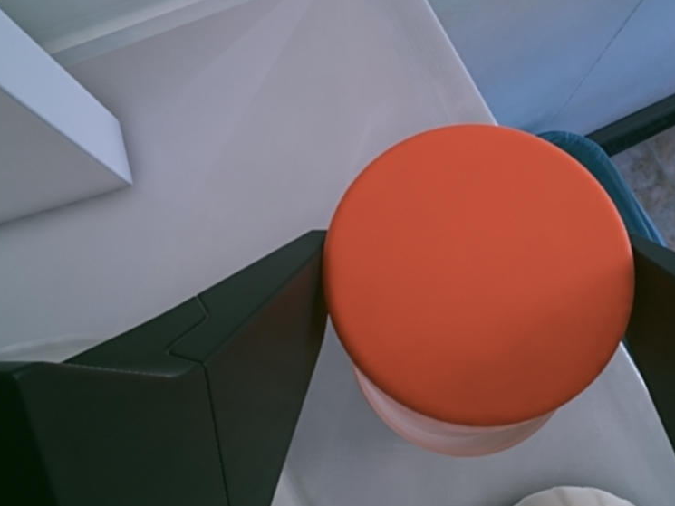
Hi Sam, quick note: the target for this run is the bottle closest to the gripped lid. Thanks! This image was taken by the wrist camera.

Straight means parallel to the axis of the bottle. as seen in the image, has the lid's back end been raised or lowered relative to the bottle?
it's been raised.
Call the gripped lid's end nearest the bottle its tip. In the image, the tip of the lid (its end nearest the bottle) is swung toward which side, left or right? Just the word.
right
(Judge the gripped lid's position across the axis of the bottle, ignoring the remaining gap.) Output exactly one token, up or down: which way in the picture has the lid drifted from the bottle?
up
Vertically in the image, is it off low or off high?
High
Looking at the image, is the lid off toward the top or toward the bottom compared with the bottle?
It's off toward the top of the image.
